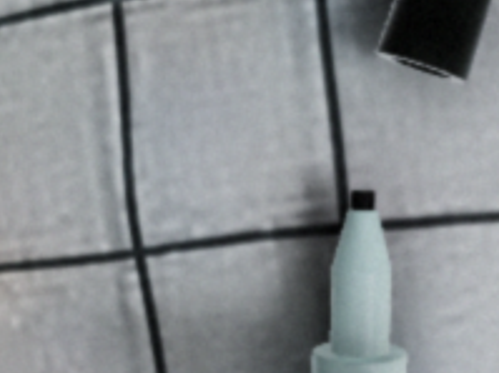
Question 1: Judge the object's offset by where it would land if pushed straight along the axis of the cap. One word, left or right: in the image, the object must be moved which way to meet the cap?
right
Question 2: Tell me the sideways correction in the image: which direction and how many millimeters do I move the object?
Right, 2.7 mm
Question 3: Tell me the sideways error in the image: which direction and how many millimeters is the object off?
Left, 2.7 mm
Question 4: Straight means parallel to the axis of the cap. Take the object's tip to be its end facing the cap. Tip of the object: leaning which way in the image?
Left
